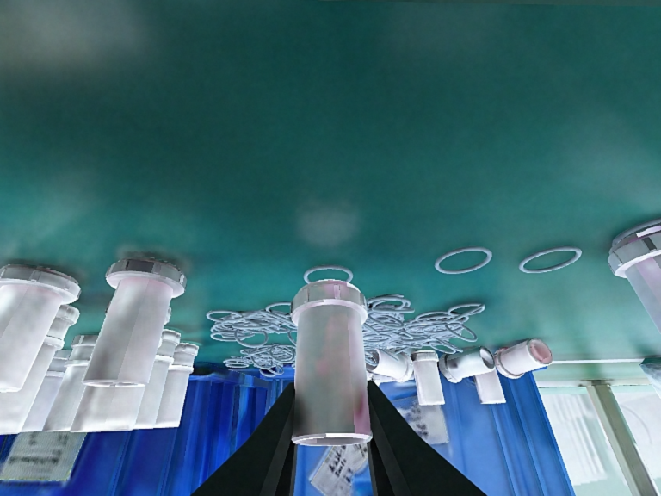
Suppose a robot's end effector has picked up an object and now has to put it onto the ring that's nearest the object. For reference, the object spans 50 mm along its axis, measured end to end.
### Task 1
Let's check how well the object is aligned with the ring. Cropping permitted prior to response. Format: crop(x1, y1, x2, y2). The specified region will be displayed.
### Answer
crop(110, 110, 470, 470)
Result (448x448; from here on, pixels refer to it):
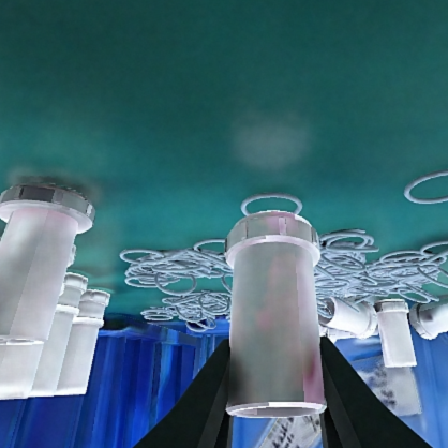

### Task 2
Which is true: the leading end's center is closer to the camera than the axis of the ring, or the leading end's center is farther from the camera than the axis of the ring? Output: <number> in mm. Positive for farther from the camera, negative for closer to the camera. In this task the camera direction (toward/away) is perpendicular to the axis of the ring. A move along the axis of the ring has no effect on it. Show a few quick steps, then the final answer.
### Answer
Leading end at (272, 231), ring at (271, 209)
Gap along the axis ≈ 15.1 mm
Pushed straight on, it lands at (271, 191)
Its miss has a component of 18.2 px closer to the camera
Scale that way ≈ 1.18 px/mm
Offset = 18.2 / 1.18 = 15.4 mm
Answer: -15.4

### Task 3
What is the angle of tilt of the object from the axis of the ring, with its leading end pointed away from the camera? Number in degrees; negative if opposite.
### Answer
9

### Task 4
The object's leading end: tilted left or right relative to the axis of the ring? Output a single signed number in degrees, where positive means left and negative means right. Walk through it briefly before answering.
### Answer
Leading end at (272, 231)
50 mm back along its center line: (276, 410)
If it were straight, that would be at (277, 411)
The difference has a component of 0.8 px left
At about 3.95 px/mm, that's 0.8 / 3.95 = 0.2 mm
Its rear end leans asin(0.2 / 50) = 0° that way
Answer: 0

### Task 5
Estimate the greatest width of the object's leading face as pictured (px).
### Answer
80 px

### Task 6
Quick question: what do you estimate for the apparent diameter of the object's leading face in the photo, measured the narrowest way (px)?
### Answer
41 px

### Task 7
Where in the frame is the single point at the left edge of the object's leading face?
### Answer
(232, 232)

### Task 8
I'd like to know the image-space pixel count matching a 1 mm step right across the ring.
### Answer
2.6

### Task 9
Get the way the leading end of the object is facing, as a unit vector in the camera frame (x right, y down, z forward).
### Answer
[-0.02, -0.77, 0.64]

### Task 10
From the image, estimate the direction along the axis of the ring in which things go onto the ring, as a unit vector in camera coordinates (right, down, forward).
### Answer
[-0.03, -0.86, 0.51]

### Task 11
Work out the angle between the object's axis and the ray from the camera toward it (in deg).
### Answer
60°
